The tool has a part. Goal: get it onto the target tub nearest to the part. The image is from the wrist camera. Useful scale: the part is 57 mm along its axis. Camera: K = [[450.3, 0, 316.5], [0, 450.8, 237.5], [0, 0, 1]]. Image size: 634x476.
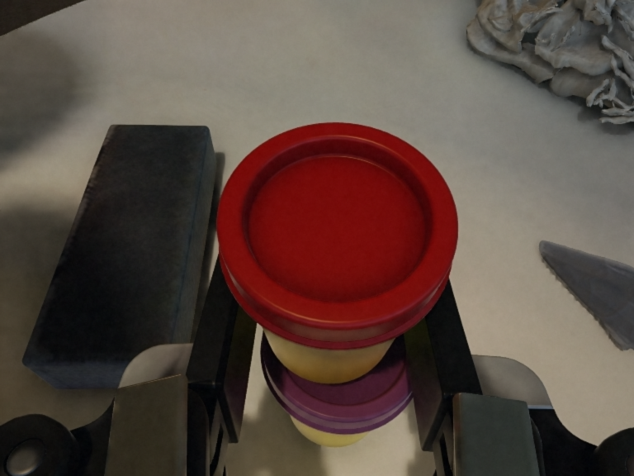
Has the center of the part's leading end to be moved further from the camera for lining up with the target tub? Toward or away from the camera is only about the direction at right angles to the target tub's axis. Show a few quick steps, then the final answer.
Lower end at [329, 319], target tub at [343, 336]
Gap along the axis ≈ 4.0 mm
Pushed straight on, it lands at [328, 325]
Its miss has a component of 8.5 px further from the camera
Scale that way ≈ 3.2 px/mm
Offset = 8.5 / 3.2 = 2.7 mm
Answer: No

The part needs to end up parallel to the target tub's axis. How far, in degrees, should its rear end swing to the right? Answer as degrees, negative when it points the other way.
0

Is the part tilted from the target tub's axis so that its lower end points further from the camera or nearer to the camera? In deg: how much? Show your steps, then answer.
Lower end at [329, 319]
50 mm back along its center line: [335, 230]
If it were straight, that would be at [340, 203]
The difference has a component of 26.4 px nearer to the camera
At about 4.08 px/mm, that's 26.4 / 4.08 = 6.5 mm
Its rear end leans asin(6.5 / 50) = 7° that way, so its lower end points further from the camera
Answer: 7 degrees further
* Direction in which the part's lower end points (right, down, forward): [0.00, 0.49, 0.87]
